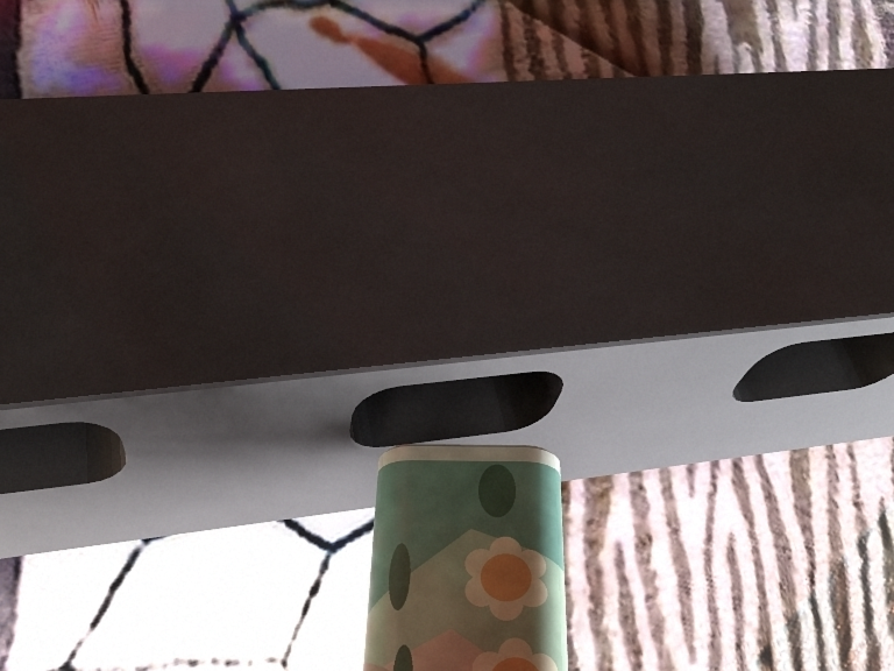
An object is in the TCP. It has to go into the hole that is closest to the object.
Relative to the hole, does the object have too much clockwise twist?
No.
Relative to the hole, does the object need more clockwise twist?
Yes.
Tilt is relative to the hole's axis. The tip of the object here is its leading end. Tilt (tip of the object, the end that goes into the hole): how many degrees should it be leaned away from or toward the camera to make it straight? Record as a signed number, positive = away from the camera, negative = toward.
-5.9°
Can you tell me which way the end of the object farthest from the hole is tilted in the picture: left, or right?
Left
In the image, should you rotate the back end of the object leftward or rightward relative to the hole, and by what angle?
Rightward, 12.9°
